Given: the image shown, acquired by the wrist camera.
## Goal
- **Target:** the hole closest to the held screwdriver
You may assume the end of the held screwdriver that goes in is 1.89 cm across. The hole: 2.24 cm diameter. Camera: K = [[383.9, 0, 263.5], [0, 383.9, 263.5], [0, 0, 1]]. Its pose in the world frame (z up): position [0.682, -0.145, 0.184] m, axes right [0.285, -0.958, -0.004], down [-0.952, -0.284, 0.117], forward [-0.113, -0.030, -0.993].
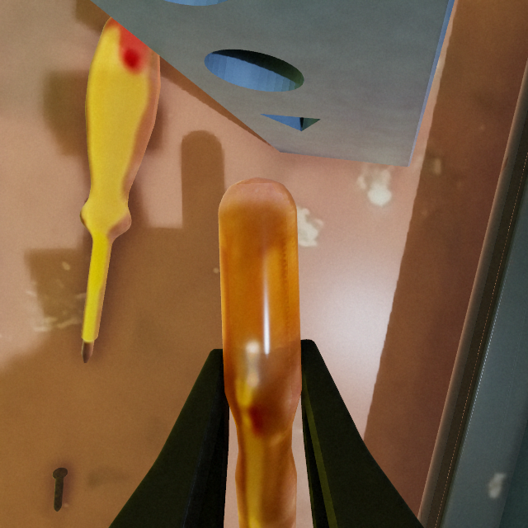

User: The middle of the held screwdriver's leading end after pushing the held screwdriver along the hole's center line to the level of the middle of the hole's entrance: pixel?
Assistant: [272, 80]
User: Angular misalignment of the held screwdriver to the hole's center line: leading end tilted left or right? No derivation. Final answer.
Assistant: left
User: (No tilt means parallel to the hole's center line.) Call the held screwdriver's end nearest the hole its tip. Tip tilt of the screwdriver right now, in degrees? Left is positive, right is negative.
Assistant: +11°
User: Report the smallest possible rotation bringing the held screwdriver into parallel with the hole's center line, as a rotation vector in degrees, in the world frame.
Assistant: [0, 0, -11]
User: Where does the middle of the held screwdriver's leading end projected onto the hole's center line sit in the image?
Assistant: [238, 172]
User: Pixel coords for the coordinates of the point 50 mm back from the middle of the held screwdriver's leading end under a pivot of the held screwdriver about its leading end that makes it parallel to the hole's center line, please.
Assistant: [223, 376]
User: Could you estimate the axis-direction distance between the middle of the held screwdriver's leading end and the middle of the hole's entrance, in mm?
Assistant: 22.1 mm
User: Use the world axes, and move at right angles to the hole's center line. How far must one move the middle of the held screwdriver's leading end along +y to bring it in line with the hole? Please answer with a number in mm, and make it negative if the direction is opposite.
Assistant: +4.1
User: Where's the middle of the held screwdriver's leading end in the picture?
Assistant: [256, 177]
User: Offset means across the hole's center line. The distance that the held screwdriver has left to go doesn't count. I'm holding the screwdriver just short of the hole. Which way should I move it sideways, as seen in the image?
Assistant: Left.
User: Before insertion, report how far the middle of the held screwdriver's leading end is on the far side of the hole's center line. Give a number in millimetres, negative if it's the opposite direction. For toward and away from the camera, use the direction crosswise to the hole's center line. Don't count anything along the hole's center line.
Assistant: +2.6
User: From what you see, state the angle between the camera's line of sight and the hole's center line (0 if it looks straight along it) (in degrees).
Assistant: 71 degrees
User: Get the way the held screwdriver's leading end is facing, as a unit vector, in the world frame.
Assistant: [0.95, 0.31, 0.00]
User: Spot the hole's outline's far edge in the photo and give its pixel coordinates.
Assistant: [252, 89]
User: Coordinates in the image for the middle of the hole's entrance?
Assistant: [254, 73]
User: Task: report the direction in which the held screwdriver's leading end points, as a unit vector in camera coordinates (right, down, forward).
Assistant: [-0.03, -0.99, -0.12]
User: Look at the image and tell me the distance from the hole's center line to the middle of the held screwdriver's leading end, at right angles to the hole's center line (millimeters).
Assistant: 5.0 mm
